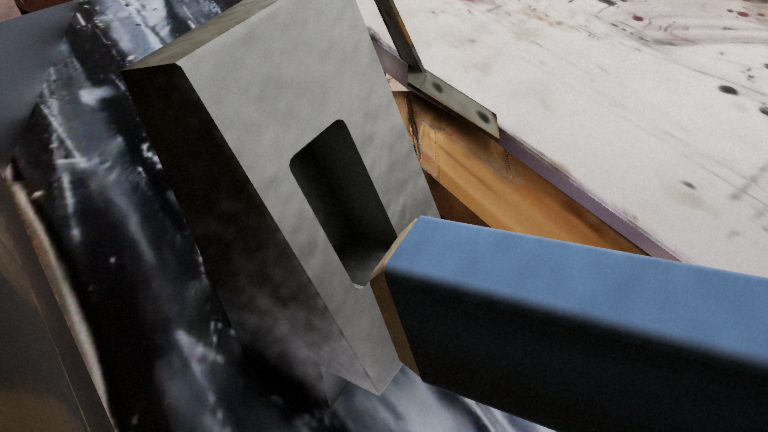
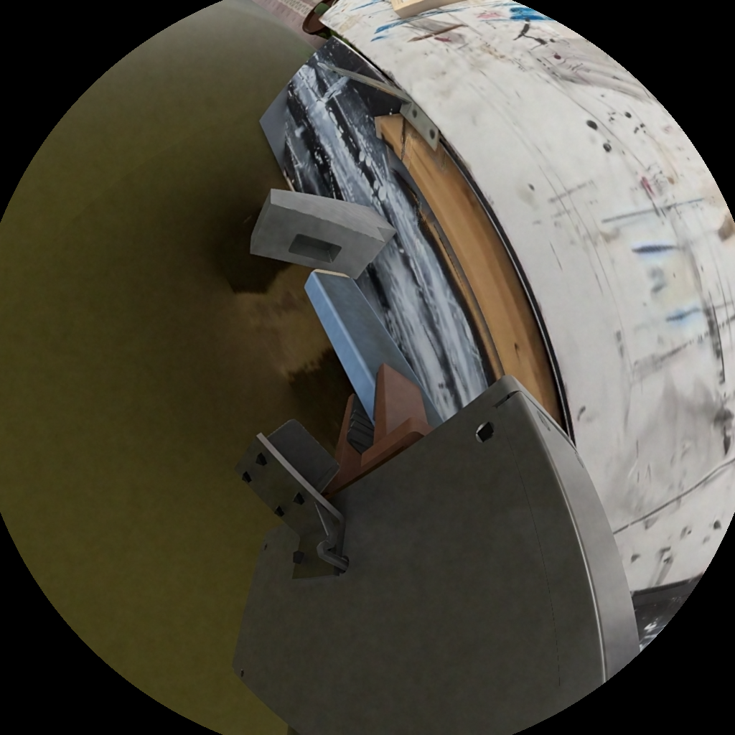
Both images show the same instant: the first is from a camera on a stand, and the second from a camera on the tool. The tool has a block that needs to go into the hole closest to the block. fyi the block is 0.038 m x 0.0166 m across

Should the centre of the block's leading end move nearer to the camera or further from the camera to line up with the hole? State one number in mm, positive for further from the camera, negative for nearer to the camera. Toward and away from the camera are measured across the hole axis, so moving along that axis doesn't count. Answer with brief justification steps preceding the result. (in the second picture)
The second picture: leading end at (326, 279), hole at (315, 249)
The first picture: leading end at (403, 298), hole at (350, 208)
Let g be the gap along the axis, d the offset away from the second picture's camera, and s the offset to the right in the second picture
s ≈ 3.1 mm
In the second picture it looks 25.6 mm out along the axis: 0.6 g + 0.8 d - 0.01 s = 25.6
In the first picture it looks 14.6 mm out along the axis: 0.69 g - 0.09 d + 0.72 s = 14.6
Solving: g = 20.1 mm, d = 16.9 mm
=> -16.9
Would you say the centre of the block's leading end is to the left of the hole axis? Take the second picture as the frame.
No
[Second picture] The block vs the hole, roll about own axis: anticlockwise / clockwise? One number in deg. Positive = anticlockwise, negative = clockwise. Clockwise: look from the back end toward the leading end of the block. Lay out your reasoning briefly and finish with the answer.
Across its leading end, its midline runs from (322, 286) to (331, 271)
Matched to the hole, that would run from (322, 286) to (331, 271)
So it's rolled about 0°
=> 0
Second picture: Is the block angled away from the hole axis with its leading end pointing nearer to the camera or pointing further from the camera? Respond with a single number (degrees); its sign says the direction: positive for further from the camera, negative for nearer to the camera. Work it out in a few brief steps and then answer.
If it were straight, the block would be seen about 44° from end-on
It's seen about 44° from end-on
Its back end leans 44 - 44 = 0°
=> 0
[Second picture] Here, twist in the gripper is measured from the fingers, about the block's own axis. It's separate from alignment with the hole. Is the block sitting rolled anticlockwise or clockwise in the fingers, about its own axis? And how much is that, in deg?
Anticlockwise, 9°
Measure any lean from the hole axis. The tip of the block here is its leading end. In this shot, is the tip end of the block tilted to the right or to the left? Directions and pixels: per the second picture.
It's tilted to the left.
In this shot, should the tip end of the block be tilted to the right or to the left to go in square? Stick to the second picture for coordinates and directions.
It should be tilted to the right.
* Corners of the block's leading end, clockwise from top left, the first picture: (403, 220), (432, 317), (402, 369), (365, 273)
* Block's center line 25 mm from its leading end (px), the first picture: (515, 329)
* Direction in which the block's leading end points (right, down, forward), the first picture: [-0.84, -0.16, 0.53]
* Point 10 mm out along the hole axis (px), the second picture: (317, 256)
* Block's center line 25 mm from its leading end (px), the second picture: (338, 299)
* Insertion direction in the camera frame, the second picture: [-0.26, -0.86, 0.44]
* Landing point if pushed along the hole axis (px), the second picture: (322, 263)
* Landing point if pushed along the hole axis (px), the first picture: (341, 278)
